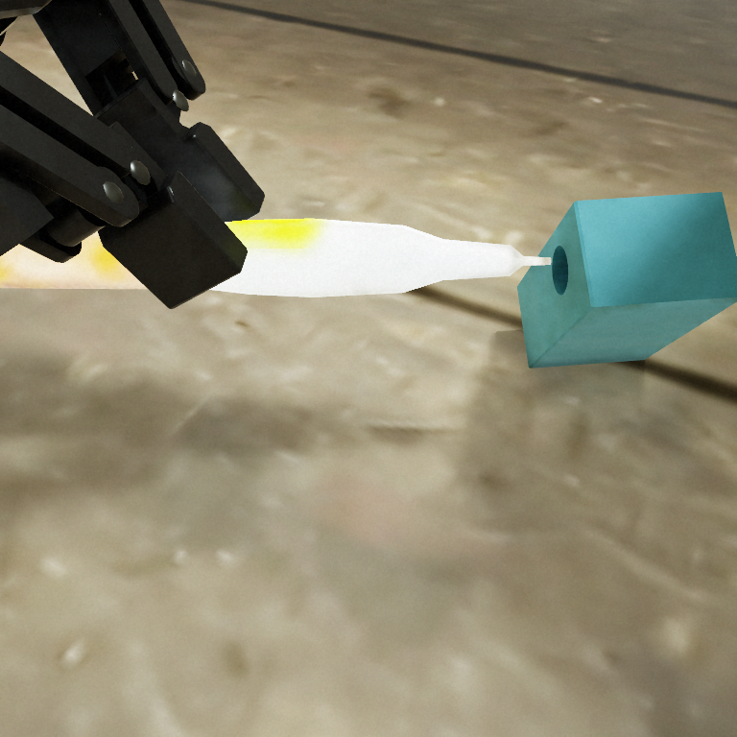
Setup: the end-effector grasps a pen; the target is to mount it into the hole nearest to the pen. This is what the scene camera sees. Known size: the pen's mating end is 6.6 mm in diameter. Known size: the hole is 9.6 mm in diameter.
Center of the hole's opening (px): (559, 270)
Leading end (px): (550, 261)
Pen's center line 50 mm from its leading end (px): (296, 258)
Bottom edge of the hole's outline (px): (560, 295)
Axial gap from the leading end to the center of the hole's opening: 2 mm
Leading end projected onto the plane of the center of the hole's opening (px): (561, 260)

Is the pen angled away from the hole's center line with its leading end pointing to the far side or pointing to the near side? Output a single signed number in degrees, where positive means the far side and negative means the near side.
-8

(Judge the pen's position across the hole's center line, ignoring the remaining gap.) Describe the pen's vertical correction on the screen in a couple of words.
Move it down

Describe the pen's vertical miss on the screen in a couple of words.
Too far up

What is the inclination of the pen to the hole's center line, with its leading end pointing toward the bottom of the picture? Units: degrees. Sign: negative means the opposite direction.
5

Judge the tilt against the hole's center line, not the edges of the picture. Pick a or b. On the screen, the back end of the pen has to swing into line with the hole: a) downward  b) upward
a

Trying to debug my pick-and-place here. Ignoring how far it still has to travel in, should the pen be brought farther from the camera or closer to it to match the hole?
Farther
